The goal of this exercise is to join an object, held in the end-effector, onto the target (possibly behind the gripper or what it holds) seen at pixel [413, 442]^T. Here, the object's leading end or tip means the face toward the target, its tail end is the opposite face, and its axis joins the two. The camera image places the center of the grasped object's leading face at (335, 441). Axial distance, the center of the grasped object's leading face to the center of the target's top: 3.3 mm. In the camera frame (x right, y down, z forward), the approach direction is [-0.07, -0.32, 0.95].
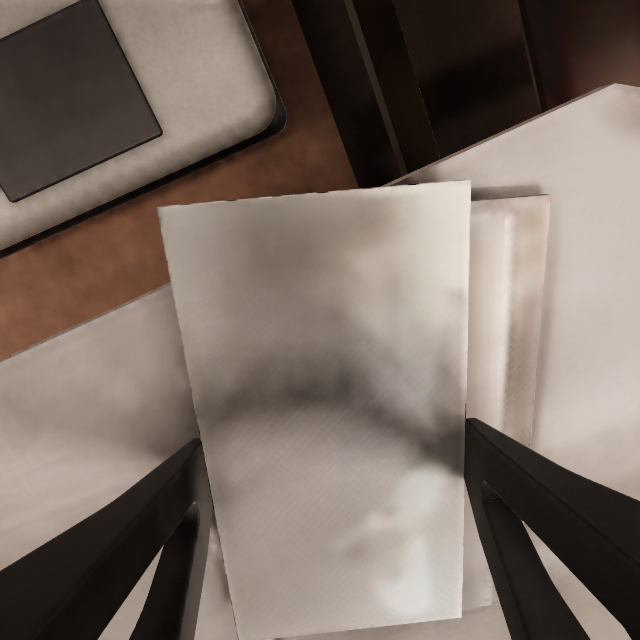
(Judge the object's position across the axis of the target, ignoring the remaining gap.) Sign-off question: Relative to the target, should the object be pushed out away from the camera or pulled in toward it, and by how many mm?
Out away from the camera, 8.9 mm

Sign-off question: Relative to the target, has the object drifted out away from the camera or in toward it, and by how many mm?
In toward the camera, 8.9 mm

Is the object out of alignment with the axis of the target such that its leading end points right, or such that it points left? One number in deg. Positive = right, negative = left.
1

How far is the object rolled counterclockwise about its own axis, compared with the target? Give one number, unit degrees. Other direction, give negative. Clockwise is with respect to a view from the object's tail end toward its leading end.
1

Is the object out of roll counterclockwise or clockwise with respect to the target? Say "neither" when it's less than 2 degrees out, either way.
neither
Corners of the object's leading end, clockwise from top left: (159, 206), (466, 179), (458, 608), (239, 632)
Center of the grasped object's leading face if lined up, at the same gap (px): (416, 449)
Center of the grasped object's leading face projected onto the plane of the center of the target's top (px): (333, 434)
